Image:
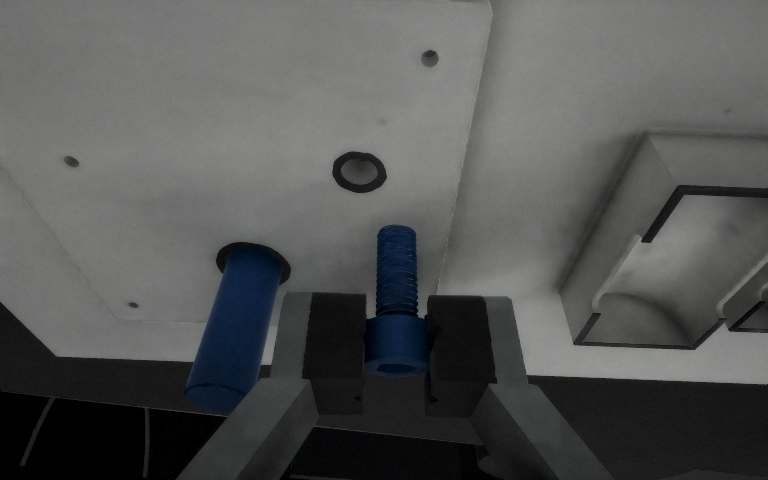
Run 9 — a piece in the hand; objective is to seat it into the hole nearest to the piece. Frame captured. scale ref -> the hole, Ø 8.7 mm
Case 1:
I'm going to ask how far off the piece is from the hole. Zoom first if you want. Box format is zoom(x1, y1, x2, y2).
zoom(240, 30, 530, 320)
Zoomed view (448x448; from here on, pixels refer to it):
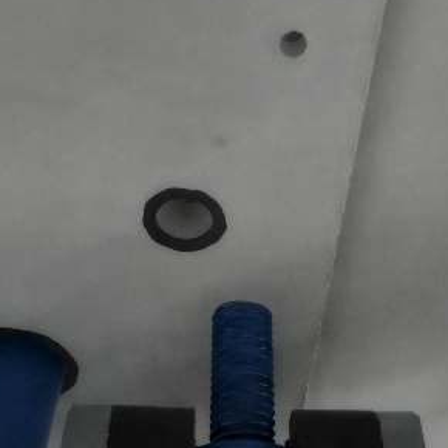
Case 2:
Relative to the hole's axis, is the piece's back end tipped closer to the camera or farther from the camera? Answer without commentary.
farther
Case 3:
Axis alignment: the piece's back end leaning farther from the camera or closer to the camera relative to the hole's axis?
farther
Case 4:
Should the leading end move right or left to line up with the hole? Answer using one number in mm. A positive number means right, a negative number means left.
-9
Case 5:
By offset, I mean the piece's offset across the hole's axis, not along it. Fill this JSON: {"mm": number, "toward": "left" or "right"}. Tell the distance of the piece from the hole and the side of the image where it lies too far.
{"mm": 9, "toward": "right"}
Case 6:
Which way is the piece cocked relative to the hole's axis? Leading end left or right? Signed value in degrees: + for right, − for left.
-1
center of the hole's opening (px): (184,221)
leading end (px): (242,314)
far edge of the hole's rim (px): (183,242)
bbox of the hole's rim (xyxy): [155, 198, 212, 242]
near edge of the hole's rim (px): (184,198)
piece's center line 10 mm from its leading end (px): (241,380)
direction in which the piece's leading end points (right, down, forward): [0.02, -0.86, 0.51]
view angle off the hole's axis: 40°
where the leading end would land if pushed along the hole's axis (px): (243,223)
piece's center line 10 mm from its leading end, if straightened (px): (241,372)
